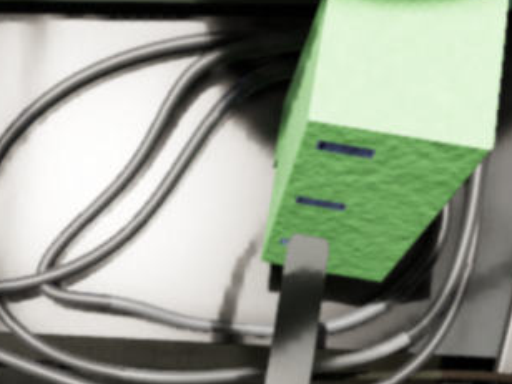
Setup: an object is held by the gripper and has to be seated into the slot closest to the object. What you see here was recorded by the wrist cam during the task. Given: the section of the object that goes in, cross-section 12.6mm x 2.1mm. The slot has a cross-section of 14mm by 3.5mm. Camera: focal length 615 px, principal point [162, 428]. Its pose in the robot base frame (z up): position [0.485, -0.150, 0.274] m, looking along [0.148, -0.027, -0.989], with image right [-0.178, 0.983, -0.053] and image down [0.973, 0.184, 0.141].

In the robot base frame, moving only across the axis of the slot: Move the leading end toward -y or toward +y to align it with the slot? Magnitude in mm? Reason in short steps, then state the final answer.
Move to the right ≈ 1.5 mm, along [-0.05, 0.99, 0.16]
Move further from the camera ≈ 3.9 mm, along [0.32, 0.17, -0.93]
y: 1.5 × 0.99 + 3.9 × 0.17 = 2.1 mm
=> +y, 2.1 mm

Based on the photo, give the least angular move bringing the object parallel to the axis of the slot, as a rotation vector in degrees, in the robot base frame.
[0, -3, 0]

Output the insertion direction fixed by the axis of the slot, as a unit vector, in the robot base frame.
[-0.95, 0.00, -0.32]

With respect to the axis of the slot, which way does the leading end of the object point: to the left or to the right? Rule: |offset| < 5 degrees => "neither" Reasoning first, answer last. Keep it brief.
Leading end at [310, 236]
30 mm back along its center line: [294, 332]
If it were straight, that would be at [295, 330]
The difference has a component of 0.7 px to the left
At about 3.48 px/mm, that's 0.7 / 3.48 = 0.2 mm
Its rear end leans asin(0.2 / 30) = 0° that way
=> neither

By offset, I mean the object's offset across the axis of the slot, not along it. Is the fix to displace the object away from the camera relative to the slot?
Yes

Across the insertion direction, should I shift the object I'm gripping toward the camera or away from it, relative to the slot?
I should shift it away from the camera.
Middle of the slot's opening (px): [320, 203]
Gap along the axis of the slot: 13.5 mm
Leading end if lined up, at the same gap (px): [314, 243]
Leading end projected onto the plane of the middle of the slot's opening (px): [316, 195]
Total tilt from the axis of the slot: 3 degrees
